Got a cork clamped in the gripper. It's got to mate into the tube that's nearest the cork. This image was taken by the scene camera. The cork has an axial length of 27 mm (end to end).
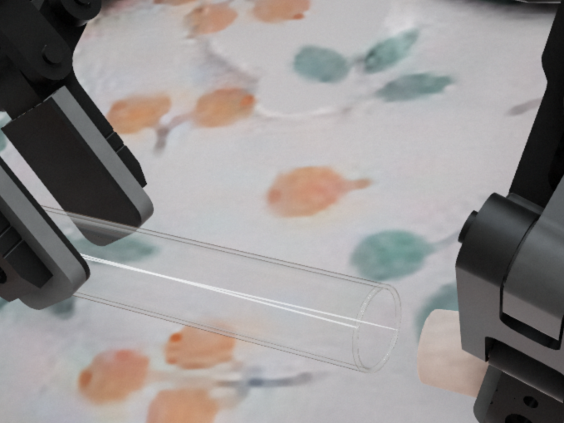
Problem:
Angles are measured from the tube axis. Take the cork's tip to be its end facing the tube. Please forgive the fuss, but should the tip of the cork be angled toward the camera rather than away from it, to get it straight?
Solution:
No
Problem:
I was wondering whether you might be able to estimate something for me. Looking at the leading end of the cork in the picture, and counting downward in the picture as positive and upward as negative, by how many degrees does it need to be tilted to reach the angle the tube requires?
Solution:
-3°
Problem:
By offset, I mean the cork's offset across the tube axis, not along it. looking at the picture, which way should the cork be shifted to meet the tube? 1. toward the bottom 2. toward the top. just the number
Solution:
2
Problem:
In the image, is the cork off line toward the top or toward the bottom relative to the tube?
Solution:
Toward the bottom
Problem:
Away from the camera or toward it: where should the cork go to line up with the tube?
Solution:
Toward it
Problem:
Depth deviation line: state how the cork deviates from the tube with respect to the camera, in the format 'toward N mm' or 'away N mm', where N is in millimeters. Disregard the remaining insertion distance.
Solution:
away 0.7 mm
